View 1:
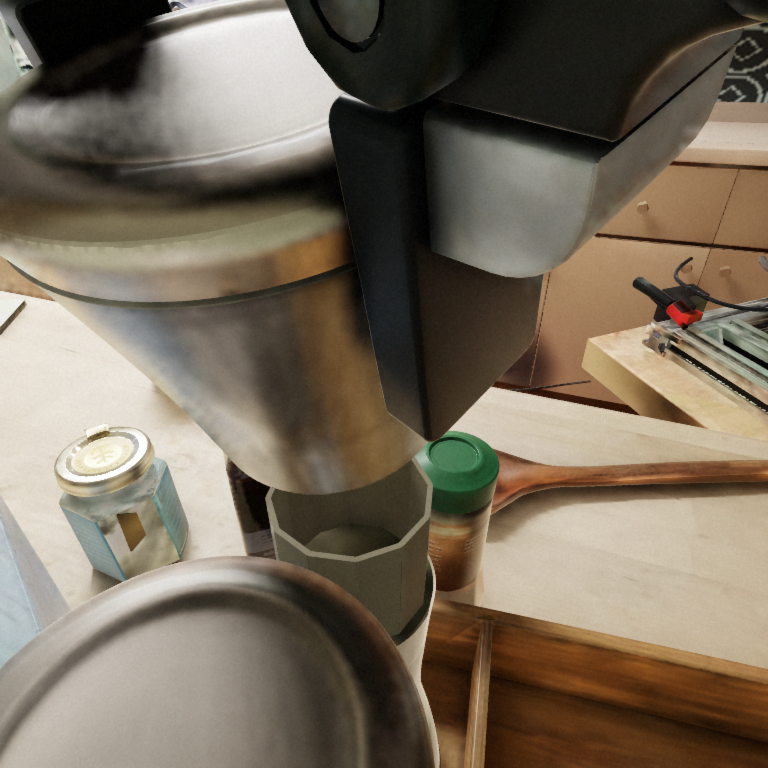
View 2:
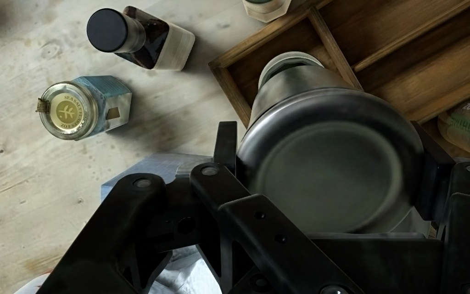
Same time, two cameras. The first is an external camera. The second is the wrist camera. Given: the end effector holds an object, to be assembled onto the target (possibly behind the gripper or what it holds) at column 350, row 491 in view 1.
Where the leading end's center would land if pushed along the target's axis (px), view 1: (339, 510)
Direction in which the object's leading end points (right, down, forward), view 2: [0.01, -0.45, 0.90]
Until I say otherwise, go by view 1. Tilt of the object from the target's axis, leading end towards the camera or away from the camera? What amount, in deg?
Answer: Away, 16°
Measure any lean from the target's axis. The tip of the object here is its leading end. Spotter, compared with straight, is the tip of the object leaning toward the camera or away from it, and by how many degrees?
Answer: Away from the camera, 16°
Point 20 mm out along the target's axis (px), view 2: (297, 100)
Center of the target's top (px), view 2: (296, 98)
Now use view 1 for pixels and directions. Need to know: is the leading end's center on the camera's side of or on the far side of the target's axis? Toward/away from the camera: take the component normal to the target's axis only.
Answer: Camera's side
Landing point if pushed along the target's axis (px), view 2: (301, 109)
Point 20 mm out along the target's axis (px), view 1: (347, 431)
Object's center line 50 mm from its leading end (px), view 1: (257, 155)
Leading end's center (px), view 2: (303, 115)
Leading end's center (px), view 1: (330, 390)
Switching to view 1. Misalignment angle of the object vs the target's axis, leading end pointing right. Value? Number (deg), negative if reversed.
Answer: 8
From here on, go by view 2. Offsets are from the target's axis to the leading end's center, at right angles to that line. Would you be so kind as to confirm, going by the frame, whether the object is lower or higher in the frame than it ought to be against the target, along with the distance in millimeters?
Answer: Lower, 6.2 mm
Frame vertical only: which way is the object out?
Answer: Toward the bottom
